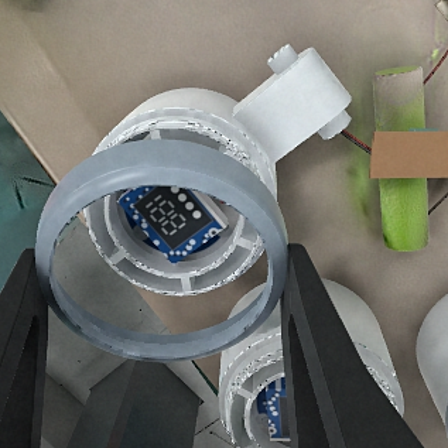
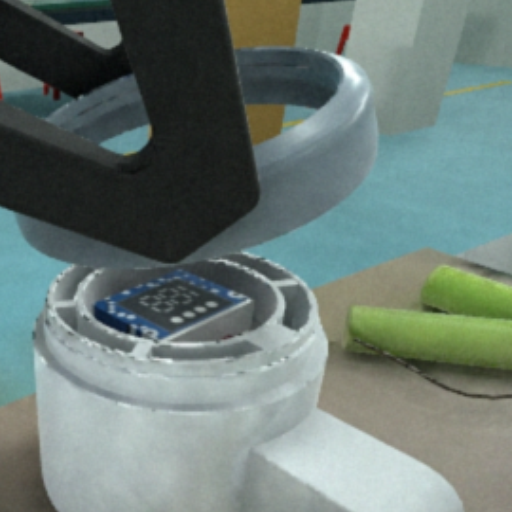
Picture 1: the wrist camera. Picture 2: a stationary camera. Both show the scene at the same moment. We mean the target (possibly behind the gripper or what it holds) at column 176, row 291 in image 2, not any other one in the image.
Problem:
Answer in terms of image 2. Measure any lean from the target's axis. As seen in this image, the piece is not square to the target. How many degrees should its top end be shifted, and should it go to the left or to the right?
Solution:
12 degrees, to the right

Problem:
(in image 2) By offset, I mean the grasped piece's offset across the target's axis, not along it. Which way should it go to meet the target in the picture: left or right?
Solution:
Right

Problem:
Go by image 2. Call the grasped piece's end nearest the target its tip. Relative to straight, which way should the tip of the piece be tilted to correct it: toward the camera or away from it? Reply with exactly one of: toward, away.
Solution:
toward

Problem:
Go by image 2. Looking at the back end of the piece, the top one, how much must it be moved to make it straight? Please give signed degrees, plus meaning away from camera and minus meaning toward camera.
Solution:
+9°

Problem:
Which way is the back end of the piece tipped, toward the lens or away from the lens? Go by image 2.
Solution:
Toward the lens
